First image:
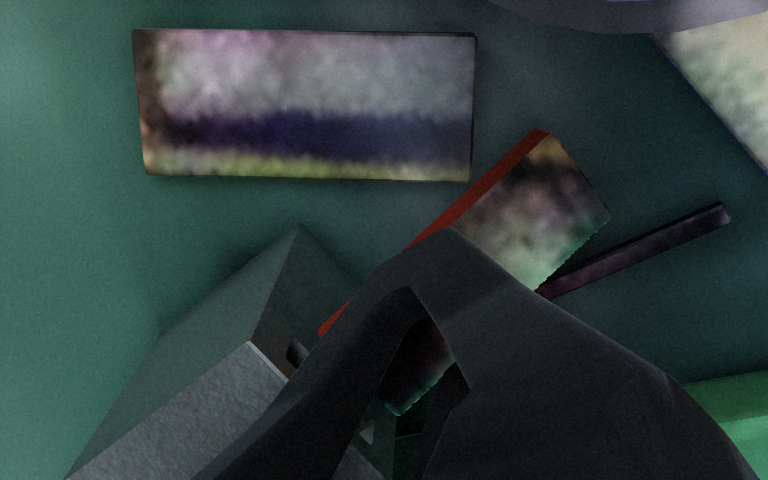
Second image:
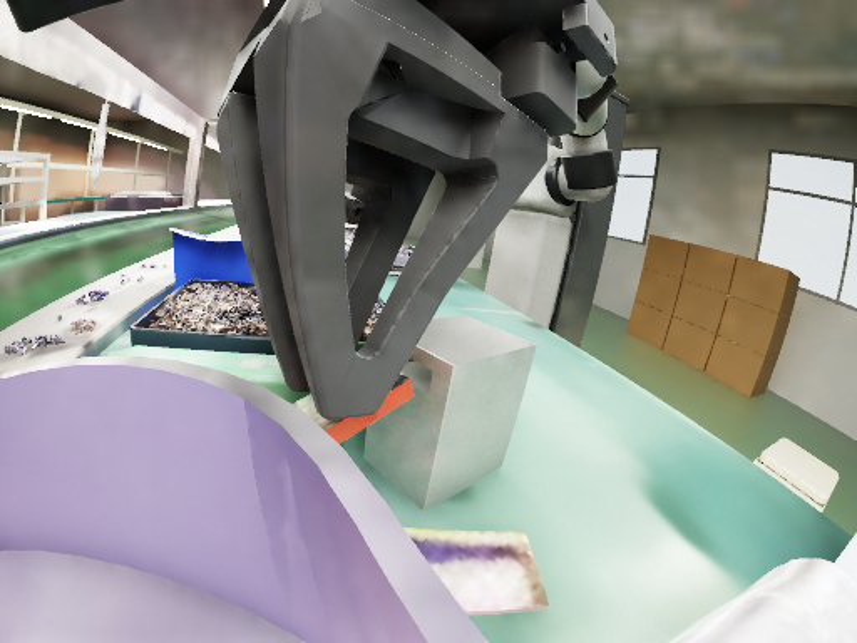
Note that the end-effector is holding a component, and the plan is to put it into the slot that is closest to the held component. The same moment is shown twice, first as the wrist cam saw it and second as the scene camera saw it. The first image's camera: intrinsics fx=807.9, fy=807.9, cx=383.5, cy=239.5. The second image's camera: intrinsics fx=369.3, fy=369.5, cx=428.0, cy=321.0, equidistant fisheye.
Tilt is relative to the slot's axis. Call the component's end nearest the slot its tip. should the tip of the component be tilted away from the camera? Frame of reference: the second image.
yes
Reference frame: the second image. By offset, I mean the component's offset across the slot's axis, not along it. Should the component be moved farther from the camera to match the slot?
No
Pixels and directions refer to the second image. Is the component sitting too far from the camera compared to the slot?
Yes
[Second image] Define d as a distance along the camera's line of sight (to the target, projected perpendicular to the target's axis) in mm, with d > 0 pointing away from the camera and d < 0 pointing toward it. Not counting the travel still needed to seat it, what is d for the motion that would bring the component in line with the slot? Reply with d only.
-2.9
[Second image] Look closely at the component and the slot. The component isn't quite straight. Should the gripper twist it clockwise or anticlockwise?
clockwise
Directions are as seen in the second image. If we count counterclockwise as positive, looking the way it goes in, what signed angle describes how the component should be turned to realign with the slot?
-10°
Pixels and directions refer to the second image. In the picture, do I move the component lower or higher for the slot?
Move it higher in the picture.
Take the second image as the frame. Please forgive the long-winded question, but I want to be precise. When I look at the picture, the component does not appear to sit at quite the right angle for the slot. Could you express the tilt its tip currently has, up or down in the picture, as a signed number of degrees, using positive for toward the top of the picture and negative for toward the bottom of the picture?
+16°
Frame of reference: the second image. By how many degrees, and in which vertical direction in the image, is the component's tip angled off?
16° up
